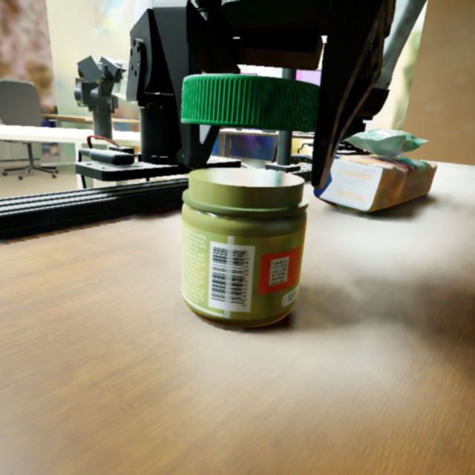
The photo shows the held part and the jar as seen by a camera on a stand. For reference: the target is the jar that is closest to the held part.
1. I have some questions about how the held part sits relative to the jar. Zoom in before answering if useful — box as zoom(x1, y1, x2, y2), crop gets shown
zoom(140, 20, 380, 260)
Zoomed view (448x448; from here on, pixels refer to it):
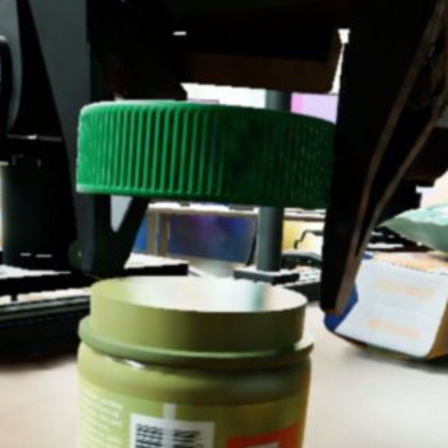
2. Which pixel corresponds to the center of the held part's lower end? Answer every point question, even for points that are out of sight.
[204, 200]
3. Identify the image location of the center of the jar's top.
[198, 291]
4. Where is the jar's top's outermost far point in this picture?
[199, 276]
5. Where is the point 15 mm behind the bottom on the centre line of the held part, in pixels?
[209, 140]
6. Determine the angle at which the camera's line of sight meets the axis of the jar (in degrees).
81
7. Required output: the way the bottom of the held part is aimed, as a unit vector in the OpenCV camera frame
[-0.07, 0.95, 0.31]
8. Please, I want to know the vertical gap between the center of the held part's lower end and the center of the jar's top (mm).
24.0
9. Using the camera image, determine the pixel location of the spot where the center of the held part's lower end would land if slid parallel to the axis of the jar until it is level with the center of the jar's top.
[198, 291]
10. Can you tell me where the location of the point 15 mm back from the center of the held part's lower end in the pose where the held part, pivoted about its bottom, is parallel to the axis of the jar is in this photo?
[208, 139]
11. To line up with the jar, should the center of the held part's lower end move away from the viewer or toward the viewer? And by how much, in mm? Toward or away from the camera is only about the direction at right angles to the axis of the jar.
Hard to tell from this view: probably between 7.0 mm toward and 4.0 mm away. A closer look or another angle would help.
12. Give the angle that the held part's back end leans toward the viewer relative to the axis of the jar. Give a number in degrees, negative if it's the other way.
-1
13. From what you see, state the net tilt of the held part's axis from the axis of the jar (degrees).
1
